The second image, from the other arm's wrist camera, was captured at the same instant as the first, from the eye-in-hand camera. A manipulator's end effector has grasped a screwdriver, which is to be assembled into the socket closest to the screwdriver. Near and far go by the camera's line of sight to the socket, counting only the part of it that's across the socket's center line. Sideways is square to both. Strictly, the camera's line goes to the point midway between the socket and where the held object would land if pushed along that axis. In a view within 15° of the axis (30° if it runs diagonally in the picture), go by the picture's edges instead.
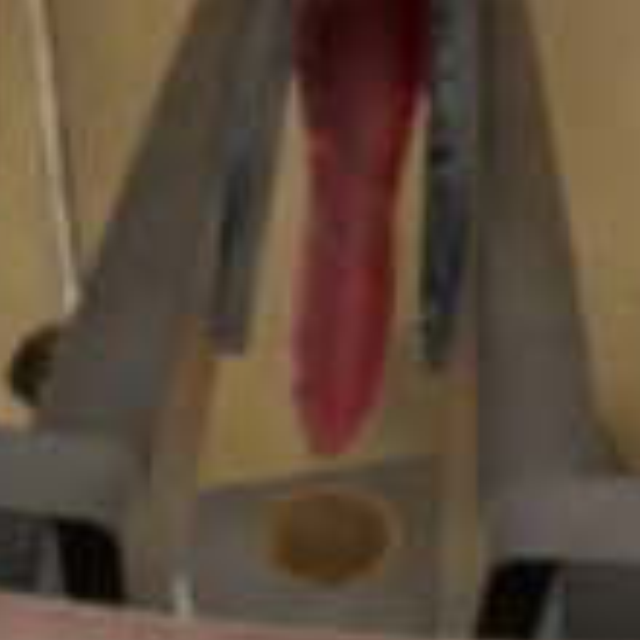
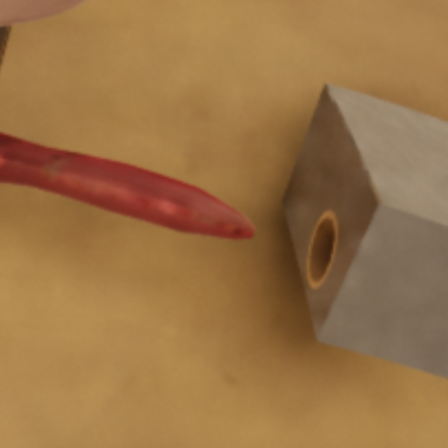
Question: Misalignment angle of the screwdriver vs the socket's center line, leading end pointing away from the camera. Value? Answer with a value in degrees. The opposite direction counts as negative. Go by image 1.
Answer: 10
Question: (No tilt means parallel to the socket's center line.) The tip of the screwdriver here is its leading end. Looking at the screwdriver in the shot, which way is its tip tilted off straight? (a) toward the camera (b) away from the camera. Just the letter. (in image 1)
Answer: b
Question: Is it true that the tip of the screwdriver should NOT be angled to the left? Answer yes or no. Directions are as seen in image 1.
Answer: yes
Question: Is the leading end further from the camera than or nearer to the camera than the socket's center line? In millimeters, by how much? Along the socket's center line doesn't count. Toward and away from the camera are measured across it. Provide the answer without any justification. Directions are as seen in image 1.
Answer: 0.0 mm
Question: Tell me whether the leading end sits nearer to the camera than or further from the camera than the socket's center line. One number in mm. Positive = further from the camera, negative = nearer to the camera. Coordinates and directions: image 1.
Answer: 0.0
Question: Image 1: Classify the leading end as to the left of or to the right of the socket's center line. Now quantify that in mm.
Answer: right, 0.2 mm
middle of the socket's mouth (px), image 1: (327, 535)
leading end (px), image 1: (327, 452)
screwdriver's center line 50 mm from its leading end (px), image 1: (347, 211)
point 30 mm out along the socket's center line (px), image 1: (325, 394)
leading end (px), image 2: (252, 232)
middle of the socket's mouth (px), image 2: (321, 249)
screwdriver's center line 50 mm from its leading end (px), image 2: (59, 171)
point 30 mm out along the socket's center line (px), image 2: (207, 223)
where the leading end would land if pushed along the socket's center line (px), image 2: (321, 249)
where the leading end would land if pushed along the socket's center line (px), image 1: (329, 535)
